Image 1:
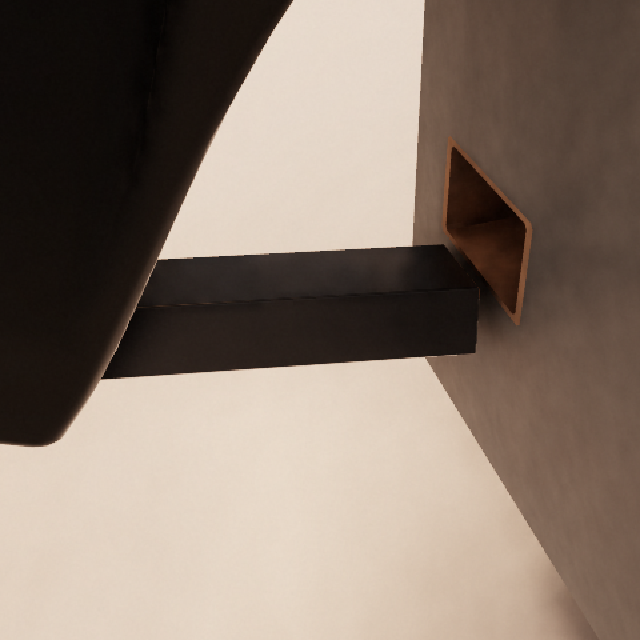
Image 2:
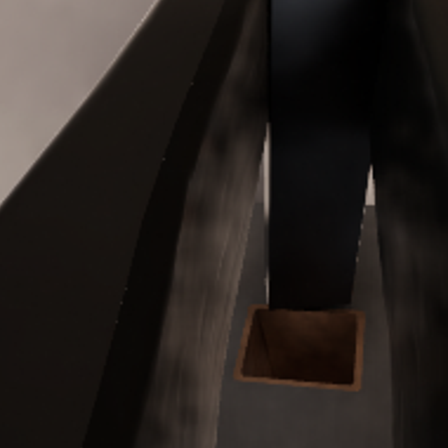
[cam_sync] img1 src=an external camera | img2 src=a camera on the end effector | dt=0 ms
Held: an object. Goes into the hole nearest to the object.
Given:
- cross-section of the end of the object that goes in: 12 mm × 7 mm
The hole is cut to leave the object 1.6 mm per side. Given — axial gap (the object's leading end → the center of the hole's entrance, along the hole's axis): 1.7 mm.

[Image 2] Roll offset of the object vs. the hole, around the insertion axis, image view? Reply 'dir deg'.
ccw 15
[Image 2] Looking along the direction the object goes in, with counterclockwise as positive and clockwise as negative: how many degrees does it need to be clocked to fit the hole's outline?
-15°
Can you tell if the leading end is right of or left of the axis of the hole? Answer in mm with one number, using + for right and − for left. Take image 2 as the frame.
3
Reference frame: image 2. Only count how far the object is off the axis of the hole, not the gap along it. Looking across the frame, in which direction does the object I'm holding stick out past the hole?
To the right.
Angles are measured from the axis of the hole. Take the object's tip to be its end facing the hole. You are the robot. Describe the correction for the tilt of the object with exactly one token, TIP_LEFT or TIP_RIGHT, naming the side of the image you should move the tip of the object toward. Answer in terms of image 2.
TIP_RIGHT
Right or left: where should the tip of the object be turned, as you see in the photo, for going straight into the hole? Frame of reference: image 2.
right
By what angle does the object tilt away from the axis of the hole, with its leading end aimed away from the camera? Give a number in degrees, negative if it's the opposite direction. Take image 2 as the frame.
6
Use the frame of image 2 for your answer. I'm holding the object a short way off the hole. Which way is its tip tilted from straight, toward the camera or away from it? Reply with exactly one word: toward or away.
away
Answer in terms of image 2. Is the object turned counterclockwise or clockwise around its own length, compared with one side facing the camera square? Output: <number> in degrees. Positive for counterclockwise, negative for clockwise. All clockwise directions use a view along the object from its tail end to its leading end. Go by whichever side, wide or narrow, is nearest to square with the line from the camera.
11
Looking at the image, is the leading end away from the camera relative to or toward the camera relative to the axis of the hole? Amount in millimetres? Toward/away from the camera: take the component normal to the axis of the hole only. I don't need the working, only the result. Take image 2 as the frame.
8 mm away
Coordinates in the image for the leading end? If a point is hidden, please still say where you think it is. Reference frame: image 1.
x=460, y=296
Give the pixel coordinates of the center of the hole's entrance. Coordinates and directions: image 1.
x=482, y=227
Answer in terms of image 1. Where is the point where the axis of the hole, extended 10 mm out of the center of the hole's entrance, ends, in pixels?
x=384, y=247
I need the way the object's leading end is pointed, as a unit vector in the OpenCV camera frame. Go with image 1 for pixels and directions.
[0.99, -0.05, 0.14]
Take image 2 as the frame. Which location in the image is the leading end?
x=306, y=286
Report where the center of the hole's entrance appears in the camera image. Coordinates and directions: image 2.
x=300, y=344
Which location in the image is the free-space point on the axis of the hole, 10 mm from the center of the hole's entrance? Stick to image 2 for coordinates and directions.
x=290, y=298
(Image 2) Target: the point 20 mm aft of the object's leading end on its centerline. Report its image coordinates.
x=312, y=196
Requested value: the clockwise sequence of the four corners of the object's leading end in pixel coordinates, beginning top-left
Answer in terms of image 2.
x=264, y=268, x=342, y=262, x=351, y=304, x=268, y=311
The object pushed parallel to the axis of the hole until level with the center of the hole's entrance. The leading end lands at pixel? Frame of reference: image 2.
x=308, y=293
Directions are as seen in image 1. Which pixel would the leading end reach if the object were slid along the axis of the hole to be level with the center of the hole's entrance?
x=475, y=293
